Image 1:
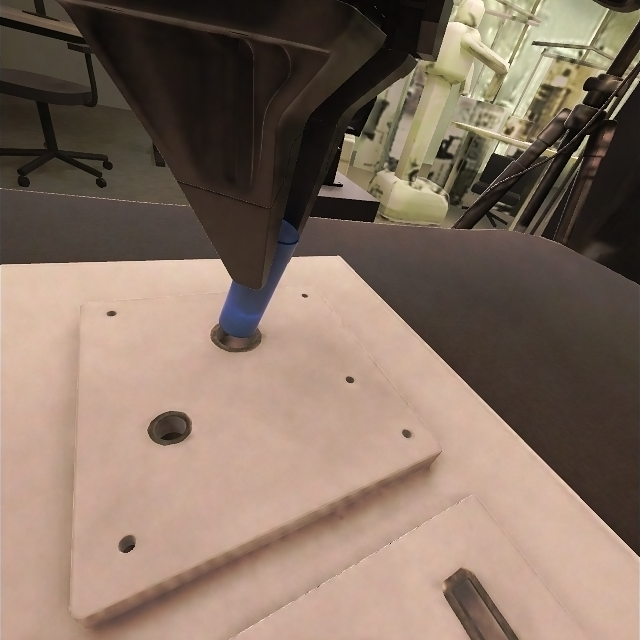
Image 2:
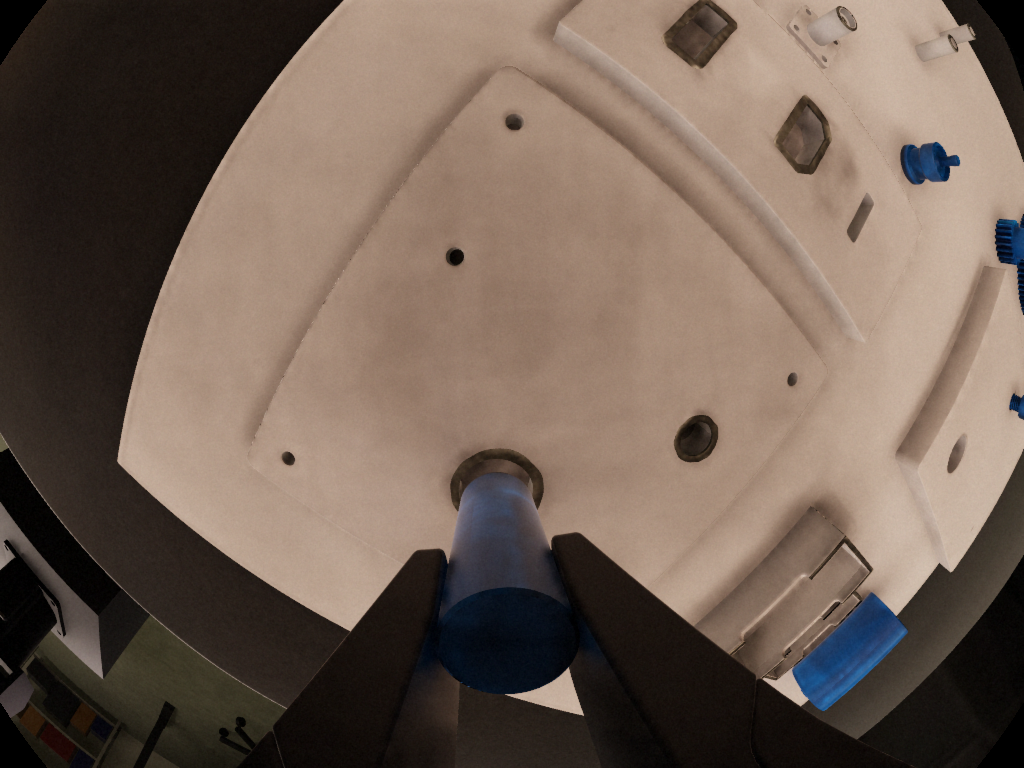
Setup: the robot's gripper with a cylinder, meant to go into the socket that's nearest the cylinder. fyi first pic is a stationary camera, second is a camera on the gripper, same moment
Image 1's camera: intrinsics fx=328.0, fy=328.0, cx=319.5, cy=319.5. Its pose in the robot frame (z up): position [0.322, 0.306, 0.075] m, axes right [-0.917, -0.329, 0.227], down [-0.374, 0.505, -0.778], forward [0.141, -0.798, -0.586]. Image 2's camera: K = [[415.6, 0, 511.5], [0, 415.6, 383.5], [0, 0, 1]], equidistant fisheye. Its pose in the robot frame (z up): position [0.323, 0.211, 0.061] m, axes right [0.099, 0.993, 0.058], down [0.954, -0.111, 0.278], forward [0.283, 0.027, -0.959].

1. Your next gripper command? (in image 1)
Tilt the cylinder's tail end 11.3 deg left and 7.7 deg farther from the camera, pivoting on its leading end. Then slide it straight in.
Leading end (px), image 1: (237, 324)
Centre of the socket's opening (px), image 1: (236, 334)
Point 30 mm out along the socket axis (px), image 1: (242, 275)
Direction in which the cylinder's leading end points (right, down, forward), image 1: [-0.43, 0.65, 0.62]
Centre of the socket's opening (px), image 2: (496, 491)
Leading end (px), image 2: (496, 506)
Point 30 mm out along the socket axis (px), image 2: (500, 581)
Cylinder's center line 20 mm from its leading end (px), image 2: (499, 544)
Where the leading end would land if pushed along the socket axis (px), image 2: (496, 492)
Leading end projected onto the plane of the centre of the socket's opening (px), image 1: (236, 334)
